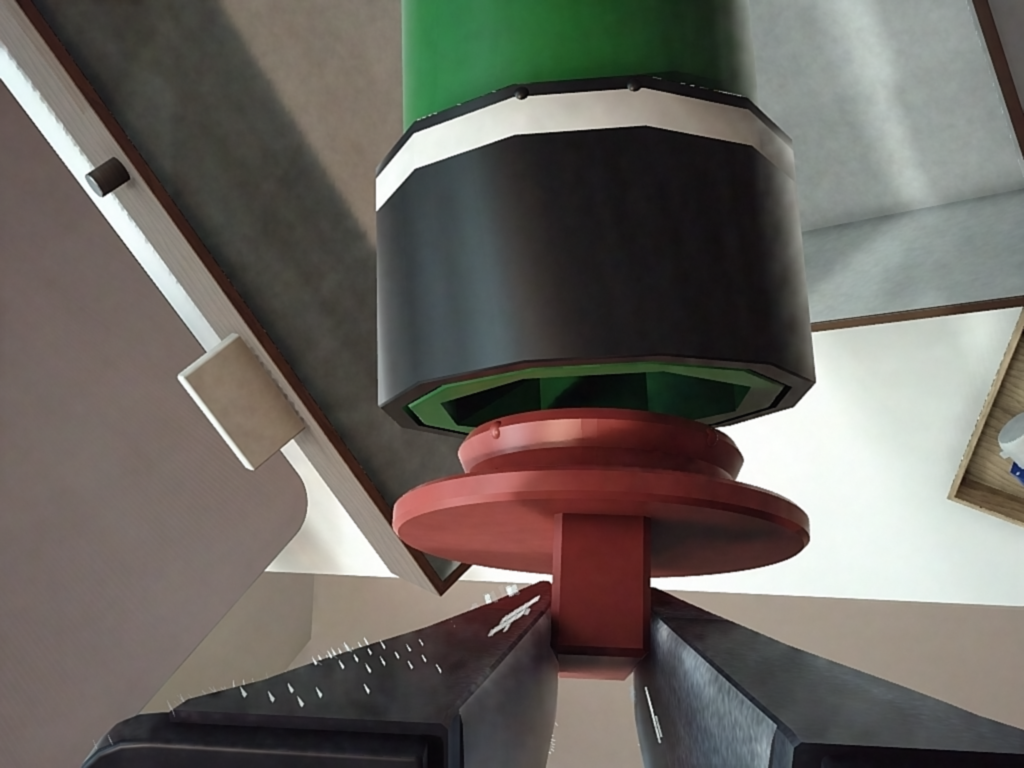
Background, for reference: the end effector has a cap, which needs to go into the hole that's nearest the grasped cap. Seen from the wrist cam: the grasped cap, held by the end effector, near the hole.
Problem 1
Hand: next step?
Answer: Tilt the cap's back end 4 deg right and 7 deg away from the camera, pivoting on its leading end. Shift the cap 2.5 mm toward the camera. Then guide it straight in.
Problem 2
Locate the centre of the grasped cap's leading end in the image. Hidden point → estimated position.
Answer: (599, 449)
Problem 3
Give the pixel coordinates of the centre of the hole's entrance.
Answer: (594, 407)
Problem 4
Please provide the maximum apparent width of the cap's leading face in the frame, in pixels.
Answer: 280 px
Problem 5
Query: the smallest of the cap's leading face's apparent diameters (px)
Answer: 78 px
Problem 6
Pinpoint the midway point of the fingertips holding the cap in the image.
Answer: (598, 605)
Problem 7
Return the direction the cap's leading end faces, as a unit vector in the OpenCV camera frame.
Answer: [0.05, -0.94, 0.33]
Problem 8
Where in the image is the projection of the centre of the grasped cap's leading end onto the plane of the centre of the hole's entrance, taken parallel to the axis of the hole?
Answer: (597, 410)
